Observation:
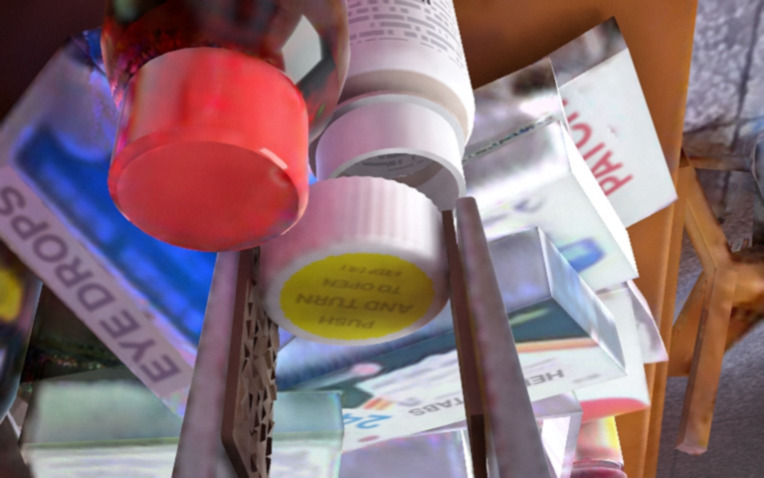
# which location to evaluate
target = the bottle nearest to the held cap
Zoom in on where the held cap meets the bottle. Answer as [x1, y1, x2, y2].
[150, 0, 600, 450]
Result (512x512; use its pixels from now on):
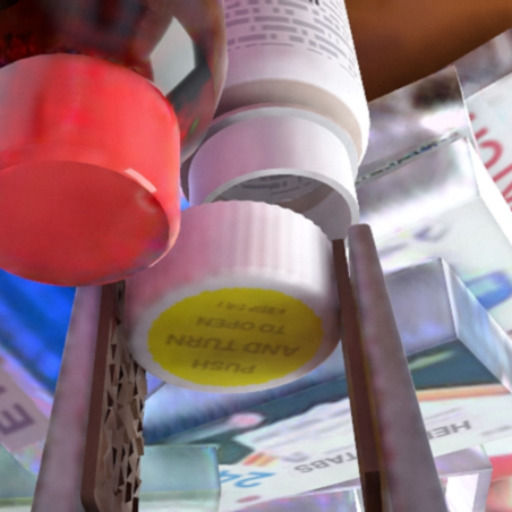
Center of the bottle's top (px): (275, 227)
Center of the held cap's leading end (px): (231, 271)
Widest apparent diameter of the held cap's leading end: 210 px
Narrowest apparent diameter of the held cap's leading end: 130 px
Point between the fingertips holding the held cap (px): (235, 294)
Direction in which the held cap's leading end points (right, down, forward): [-0.07, -0.79, 0.62]
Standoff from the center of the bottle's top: 7.9 mm
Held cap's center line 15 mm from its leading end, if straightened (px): (236, 340)
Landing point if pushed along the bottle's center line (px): (228, 237)
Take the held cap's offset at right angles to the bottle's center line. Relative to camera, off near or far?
Far
